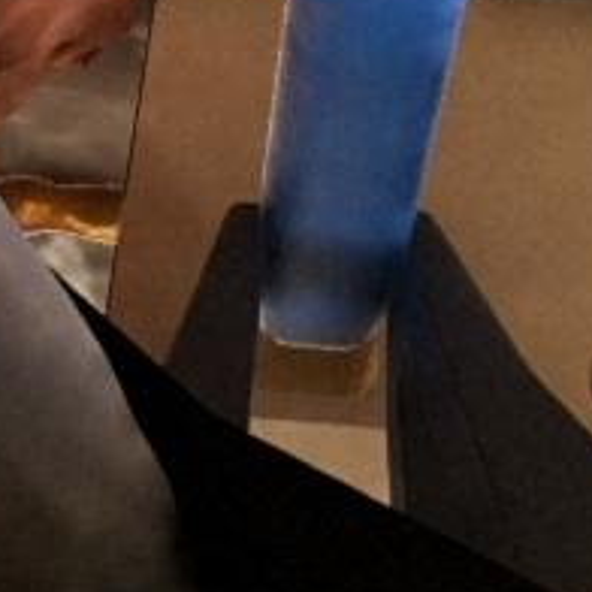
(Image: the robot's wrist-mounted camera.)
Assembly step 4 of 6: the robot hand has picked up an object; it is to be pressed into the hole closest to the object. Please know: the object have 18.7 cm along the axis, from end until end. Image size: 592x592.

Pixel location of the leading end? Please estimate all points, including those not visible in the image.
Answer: (314, 329)
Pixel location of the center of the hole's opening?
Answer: (307, 352)
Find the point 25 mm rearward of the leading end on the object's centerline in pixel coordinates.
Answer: (334, 224)
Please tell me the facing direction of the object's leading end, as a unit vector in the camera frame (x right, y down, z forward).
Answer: [-0.10, 0.49, 0.86]
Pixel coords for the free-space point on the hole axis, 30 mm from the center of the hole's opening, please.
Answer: (325, 235)
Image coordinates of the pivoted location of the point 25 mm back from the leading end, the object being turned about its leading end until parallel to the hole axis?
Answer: (332, 224)
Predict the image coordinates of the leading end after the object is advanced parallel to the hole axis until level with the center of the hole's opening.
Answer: (308, 366)
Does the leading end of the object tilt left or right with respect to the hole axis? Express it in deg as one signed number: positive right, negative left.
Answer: -1
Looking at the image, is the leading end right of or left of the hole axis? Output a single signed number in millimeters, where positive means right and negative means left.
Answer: 0.5
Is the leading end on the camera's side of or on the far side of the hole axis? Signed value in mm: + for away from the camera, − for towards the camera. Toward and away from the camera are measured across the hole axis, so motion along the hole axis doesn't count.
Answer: -1.9
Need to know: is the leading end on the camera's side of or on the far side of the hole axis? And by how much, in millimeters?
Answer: 1.9 mm to the camera's side
